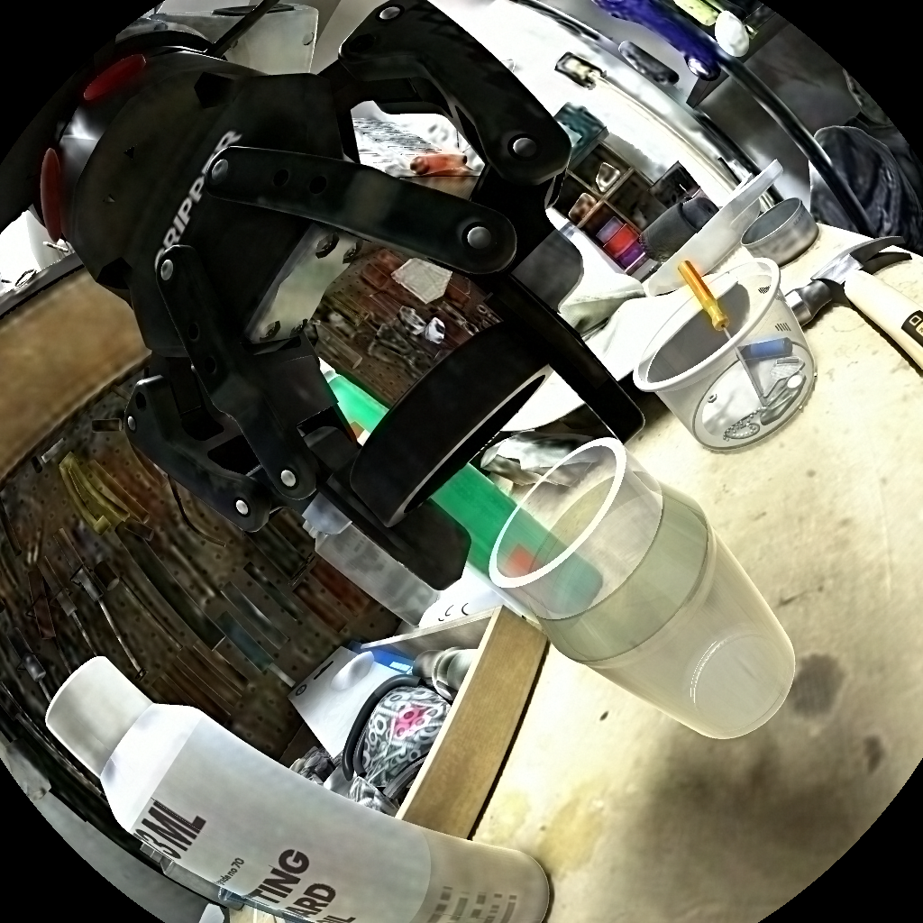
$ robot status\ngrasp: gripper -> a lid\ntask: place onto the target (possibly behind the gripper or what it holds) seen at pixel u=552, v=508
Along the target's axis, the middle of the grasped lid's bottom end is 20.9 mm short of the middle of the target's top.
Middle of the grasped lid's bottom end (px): (475, 445)
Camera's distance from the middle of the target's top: 8.2 cm
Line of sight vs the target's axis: 67.7°
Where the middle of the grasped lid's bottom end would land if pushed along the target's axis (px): (546, 507)
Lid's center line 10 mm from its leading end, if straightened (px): (439, 414)
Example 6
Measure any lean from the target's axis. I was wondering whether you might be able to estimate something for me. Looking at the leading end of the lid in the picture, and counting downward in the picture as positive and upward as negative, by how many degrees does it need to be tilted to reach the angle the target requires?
-4.6°
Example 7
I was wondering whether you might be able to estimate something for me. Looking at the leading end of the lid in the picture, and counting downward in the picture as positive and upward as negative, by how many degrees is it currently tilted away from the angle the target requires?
+4.6°
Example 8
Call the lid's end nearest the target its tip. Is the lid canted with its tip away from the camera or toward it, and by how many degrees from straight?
Tip toward the camera, 12.1°
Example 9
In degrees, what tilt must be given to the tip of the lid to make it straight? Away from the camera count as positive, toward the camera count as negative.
+12.1°
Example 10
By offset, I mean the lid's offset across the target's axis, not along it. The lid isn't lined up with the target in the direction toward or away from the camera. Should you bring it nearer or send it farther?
Nearer
